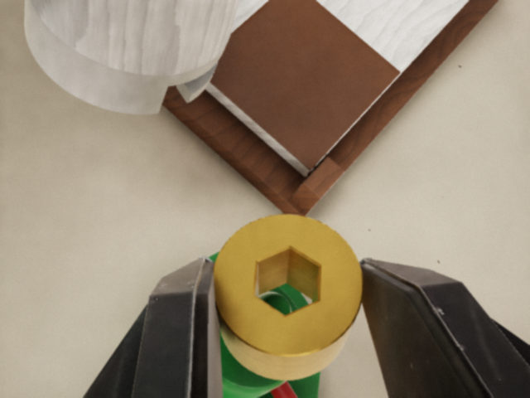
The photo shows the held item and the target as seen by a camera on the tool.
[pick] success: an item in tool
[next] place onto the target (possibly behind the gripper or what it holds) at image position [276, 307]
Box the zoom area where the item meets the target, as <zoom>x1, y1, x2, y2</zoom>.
<zoom>210, 178, 430, 398</zoom>
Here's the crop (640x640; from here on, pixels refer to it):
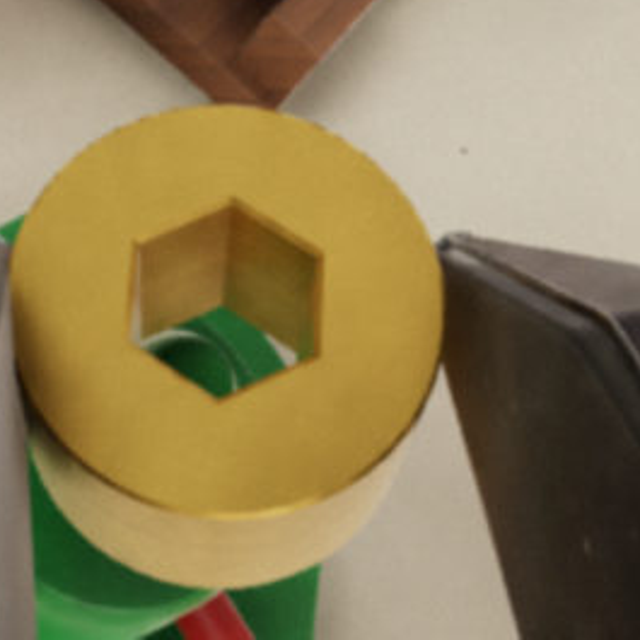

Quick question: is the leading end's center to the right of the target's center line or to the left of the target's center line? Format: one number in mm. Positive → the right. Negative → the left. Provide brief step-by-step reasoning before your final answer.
Leading end at (215, 392), target at (193, 377)
Gap along the axis ≈ 5.4 mm
Pushed straight on, it lands at (188, 415)
Its miss has a component of 5.1 px to the left
Scale that way ≈ 13.42 px/mm
Offset = 5.1 / 13.42 = 0.4 mm
Answer: -0.4

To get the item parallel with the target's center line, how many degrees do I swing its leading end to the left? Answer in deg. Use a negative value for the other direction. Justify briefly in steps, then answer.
Leading end at (215, 392)
10 mm back along its center line: (220, 339)
If it were straight, that would be at (271, 346)
The difference has a component of 47.7 px to the left
At about 15.07 px/mm, that's 47.7 / 15.07 = 3.2 mm
Its tail end leans asin(3.2 / 10) = 19° that way, so its leading end points to the right
Answer: 19

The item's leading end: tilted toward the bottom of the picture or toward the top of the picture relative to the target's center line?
Down

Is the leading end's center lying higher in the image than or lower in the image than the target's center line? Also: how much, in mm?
2.8 mm lower

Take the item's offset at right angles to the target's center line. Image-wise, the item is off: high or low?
Low

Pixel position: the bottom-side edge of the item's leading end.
(219, 590)

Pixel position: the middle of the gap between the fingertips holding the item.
(210, 297)

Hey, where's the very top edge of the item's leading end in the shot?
(212, 217)

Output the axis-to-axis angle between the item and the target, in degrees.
19
